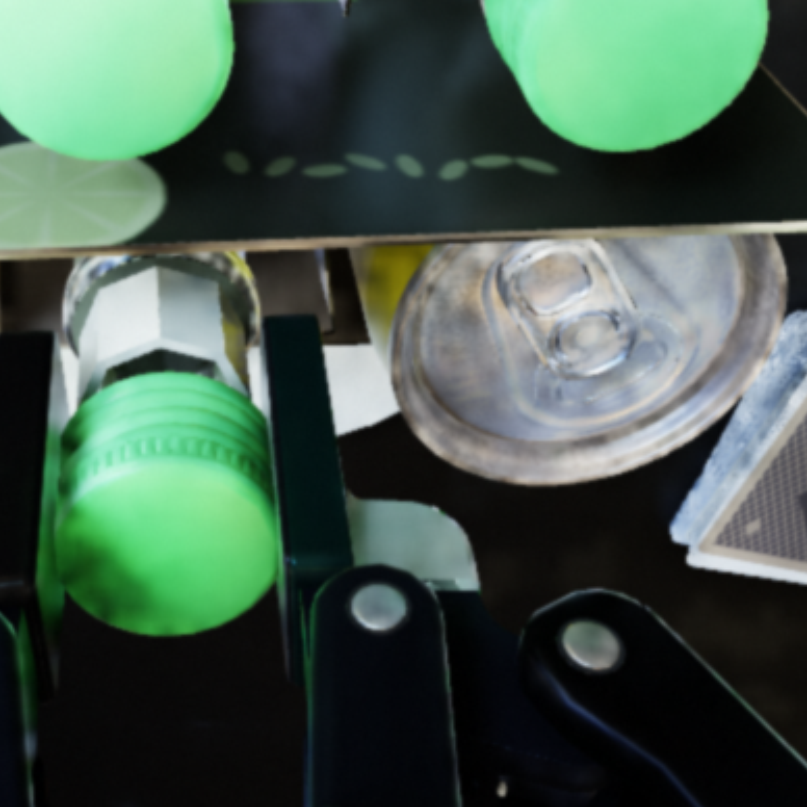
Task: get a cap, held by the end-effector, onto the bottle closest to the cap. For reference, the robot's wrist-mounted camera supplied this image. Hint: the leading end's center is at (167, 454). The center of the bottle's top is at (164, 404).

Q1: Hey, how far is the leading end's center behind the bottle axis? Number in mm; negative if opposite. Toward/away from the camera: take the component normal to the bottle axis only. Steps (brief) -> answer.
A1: Leading end at (167, 454), bottle at (164, 404)
Gap along the axis ≈ 4.2 mm
Pushed straight on, it lands at (166, 430)
Its miss has a component of 25.6 px away from the viewer
Scale that way ≈ 6.3 px/mm
Offset = 25.6 / 6.3 = 4.1 mm
So: 4.1
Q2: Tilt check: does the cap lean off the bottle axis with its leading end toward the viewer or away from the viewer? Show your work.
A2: Leading end at (167, 454)
10 mm back along its center line: (168, 511)
If it were straight, that would be at (169, 517)
The difference has a component of 6.0 px toward the viewer
At about 6.39 px/mm, that's 6.0 / 6.39 = 0.9 mm
Its tail end leans asin(0.9 / 10) = 5° that way, so its leading end points away from the viewer
So: Away
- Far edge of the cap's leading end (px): (170, 537)
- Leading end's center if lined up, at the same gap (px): (165, 428)
